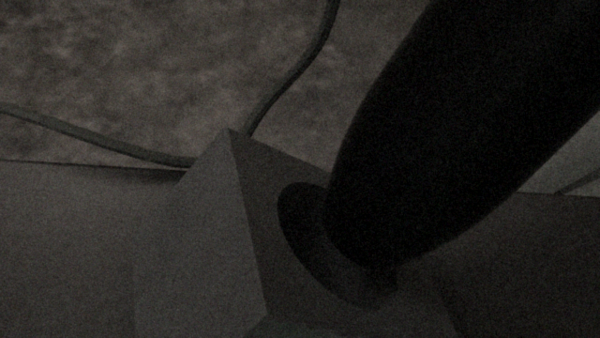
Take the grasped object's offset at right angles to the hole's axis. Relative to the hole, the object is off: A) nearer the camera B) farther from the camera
B
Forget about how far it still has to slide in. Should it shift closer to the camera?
Yes
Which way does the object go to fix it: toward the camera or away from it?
Toward the camera, 5 mm.
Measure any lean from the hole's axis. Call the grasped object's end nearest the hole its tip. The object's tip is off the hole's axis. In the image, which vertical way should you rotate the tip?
Up
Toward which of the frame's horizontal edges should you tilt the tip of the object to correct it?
Toward the top edge
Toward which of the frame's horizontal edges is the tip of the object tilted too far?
Toward the bottom edge
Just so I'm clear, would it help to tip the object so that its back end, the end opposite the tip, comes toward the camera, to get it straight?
No
